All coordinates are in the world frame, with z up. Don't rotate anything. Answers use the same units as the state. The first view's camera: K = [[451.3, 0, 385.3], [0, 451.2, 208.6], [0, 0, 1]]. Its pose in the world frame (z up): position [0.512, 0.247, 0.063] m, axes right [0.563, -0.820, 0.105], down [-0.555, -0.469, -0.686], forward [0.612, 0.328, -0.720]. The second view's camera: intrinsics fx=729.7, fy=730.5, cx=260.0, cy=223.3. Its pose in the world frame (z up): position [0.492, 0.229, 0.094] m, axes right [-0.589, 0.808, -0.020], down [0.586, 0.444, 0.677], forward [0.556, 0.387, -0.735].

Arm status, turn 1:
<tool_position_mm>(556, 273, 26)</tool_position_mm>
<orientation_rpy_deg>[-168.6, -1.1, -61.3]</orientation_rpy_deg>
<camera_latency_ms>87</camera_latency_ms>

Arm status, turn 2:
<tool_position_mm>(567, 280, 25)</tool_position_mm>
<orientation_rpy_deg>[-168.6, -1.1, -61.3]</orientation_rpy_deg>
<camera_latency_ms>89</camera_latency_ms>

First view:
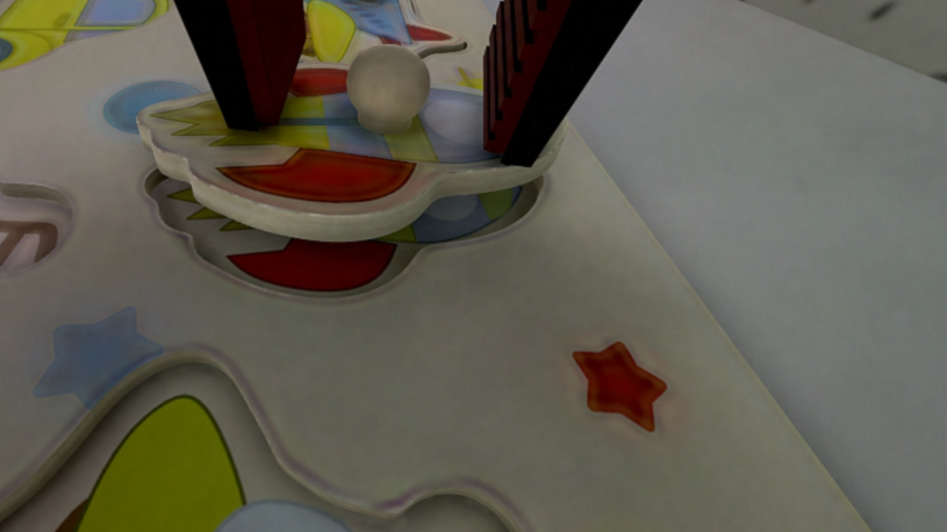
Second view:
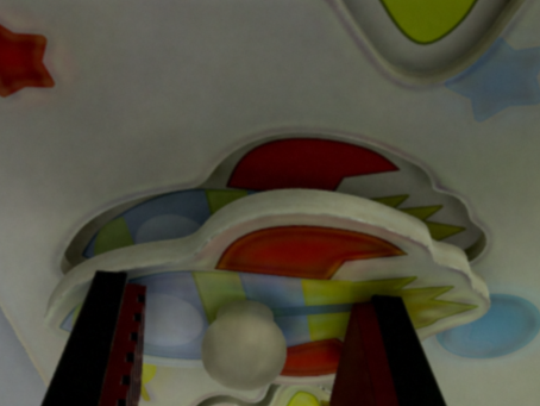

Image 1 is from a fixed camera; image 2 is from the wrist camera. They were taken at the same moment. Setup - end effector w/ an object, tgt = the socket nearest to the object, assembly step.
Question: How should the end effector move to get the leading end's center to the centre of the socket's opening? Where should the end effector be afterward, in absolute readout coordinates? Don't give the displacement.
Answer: (566, 280, 17)

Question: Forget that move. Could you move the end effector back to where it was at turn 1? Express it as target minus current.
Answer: (-11, -7, 1)
